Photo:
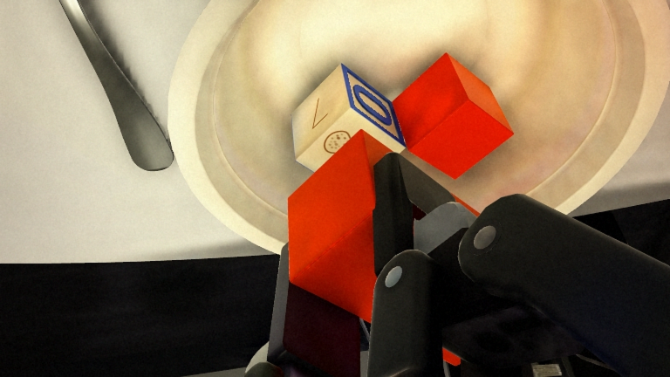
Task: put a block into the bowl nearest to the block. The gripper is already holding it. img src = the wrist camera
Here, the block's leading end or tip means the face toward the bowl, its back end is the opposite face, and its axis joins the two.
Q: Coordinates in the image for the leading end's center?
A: (402, 215)
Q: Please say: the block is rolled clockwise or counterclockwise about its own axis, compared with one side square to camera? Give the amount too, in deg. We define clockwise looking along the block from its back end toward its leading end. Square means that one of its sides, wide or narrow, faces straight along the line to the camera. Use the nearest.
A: Counterclockwise, 35°
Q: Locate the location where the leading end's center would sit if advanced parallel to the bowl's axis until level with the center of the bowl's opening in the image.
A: (385, 130)
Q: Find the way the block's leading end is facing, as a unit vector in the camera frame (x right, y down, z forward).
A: [-0.07, -0.65, 0.76]
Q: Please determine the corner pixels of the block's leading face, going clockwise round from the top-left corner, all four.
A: (286, 197), (360, 127), (507, 232), (434, 284)
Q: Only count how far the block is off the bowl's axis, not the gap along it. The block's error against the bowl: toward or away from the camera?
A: Toward
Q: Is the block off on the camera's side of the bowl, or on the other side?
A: the camera's side
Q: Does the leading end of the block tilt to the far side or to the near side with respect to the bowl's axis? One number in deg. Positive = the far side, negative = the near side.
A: 8
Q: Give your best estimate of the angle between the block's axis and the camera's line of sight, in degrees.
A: 44°
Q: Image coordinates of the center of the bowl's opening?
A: (418, 139)
